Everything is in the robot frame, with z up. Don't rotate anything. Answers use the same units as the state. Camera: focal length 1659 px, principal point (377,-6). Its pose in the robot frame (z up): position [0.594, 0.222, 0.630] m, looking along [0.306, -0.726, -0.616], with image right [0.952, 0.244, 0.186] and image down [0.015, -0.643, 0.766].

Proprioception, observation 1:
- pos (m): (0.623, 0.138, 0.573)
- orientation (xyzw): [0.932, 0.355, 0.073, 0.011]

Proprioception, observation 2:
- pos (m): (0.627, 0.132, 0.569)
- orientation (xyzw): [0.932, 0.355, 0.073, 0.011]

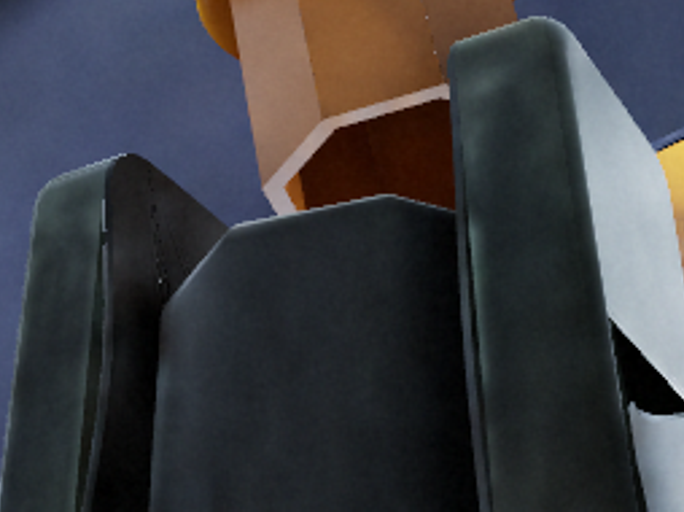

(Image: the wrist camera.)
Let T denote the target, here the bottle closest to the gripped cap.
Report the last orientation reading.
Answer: [0.932, 0.355, 0.073, 0.011]

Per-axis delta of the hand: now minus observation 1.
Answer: (0.004, -0.006, -0.004)
